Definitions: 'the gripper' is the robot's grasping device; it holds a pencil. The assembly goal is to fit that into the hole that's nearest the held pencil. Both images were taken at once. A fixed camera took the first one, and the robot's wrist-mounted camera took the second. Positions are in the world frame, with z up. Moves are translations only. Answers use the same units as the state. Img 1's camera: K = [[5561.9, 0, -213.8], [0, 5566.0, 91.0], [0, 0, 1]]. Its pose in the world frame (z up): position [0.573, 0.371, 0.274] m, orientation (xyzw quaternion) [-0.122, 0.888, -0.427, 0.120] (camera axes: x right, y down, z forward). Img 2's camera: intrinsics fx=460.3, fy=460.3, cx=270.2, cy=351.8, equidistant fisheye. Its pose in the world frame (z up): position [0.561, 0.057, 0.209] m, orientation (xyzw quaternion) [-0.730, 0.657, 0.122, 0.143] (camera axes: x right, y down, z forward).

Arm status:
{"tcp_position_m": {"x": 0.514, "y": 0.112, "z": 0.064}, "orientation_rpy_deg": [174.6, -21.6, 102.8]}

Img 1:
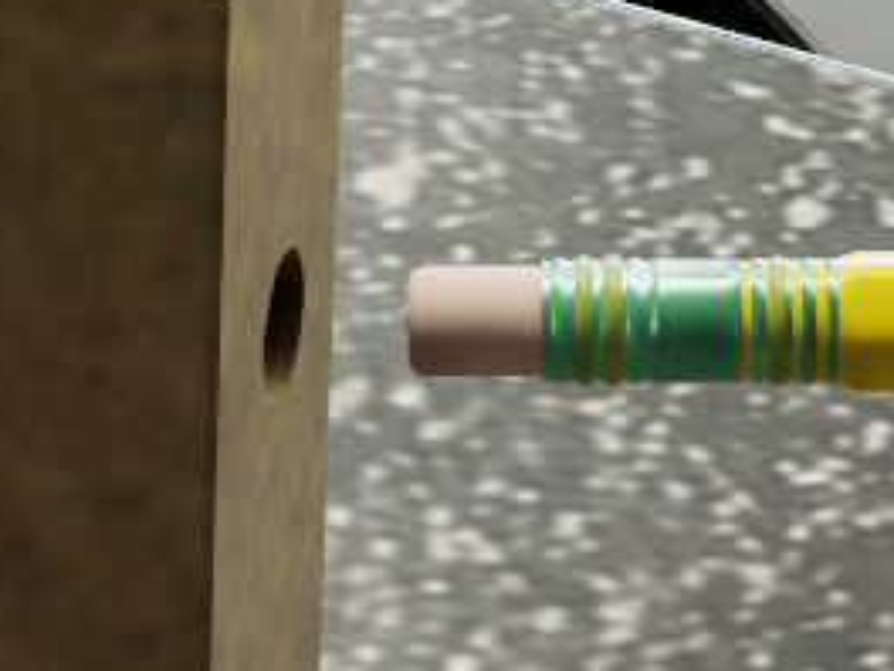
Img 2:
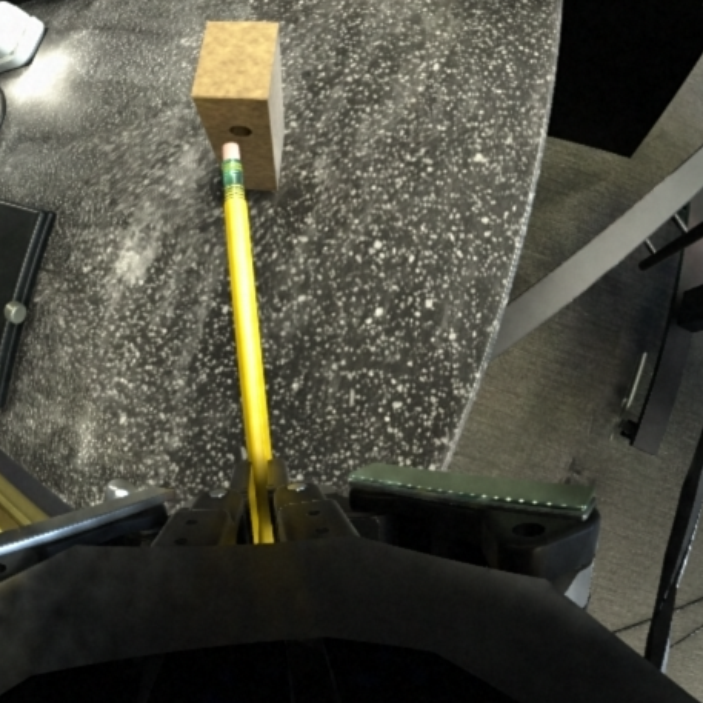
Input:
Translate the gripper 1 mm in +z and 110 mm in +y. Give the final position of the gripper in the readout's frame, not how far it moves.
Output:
{"x": 0.514, "y": 0.222, "z": 0.065}
